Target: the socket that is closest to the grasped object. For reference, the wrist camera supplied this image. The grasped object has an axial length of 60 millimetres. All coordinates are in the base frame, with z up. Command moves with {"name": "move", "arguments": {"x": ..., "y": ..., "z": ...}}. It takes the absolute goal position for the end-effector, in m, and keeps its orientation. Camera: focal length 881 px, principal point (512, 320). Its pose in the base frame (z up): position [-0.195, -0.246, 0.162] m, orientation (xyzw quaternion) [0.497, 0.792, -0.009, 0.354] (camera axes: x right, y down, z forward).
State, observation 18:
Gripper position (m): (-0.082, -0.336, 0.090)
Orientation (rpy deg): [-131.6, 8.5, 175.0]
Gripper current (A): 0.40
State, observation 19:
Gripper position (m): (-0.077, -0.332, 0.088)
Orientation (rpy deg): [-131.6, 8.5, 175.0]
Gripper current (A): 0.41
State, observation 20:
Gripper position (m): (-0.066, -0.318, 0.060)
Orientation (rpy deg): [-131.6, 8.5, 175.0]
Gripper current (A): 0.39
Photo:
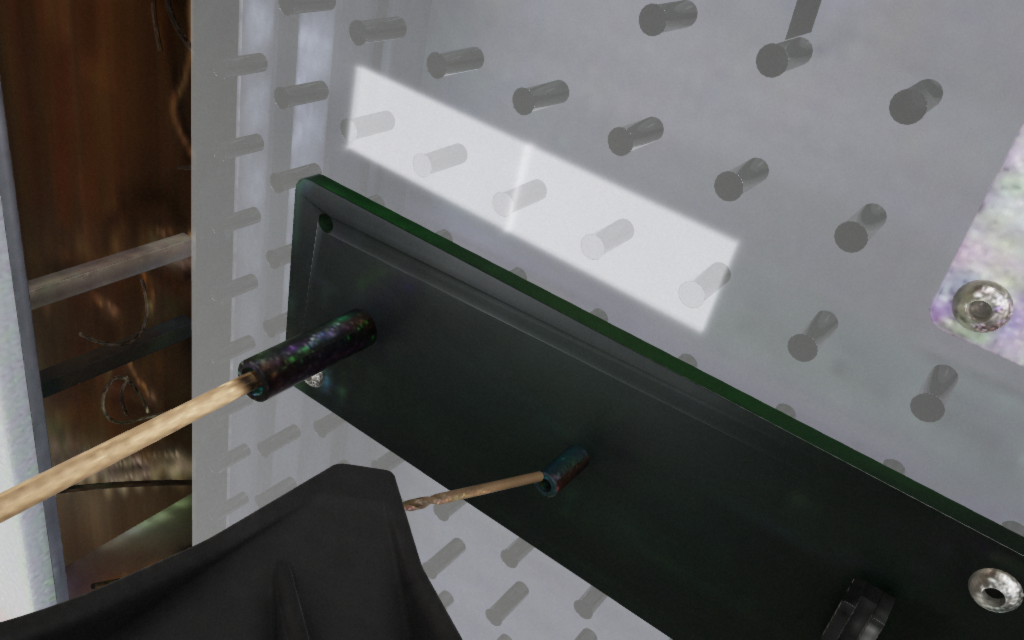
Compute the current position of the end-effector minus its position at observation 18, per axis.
(0.016, 0.018, -0.030)
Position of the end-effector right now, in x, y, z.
(-0.066, -0.318, 0.060)
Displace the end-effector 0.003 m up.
{"name": "move", "arguments": {"x": -0.066, "y": -0.318, "z": 0.063}}
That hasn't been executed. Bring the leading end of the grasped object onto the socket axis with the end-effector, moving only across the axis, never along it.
{"name": "move", "arguments": {"x": -0.063, "y": -0.317, "z": 0.060}}
